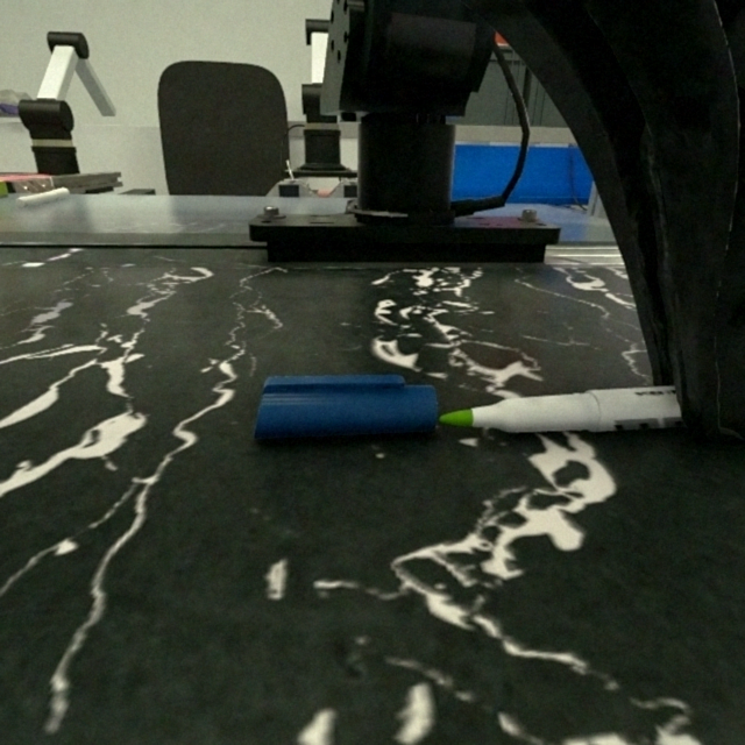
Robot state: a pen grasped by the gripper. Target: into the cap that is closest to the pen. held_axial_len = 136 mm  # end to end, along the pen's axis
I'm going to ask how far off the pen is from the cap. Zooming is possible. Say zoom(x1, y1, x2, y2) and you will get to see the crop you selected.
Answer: zoom(390, 340, 570, 520)
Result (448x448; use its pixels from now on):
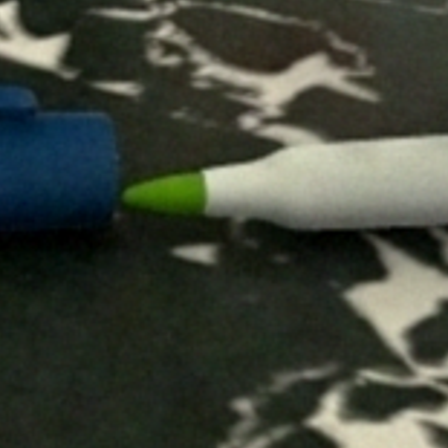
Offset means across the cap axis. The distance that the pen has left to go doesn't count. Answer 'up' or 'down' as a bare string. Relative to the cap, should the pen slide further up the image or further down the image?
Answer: up
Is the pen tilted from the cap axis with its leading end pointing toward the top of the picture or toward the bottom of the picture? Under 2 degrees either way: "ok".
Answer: ok
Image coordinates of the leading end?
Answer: (122, 197)
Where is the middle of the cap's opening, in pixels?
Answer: (105, 168)
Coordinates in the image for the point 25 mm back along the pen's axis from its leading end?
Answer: (376, 183)
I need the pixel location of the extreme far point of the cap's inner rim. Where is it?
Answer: (94, 169)
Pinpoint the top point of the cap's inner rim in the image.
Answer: (103, 119)
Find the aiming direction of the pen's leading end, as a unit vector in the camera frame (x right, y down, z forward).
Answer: [-0.99, 0.05, -0.10]
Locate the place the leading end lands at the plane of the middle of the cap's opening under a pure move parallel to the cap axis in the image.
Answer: (109, 197)
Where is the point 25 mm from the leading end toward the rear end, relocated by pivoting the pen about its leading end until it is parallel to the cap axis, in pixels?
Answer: (376, 190)
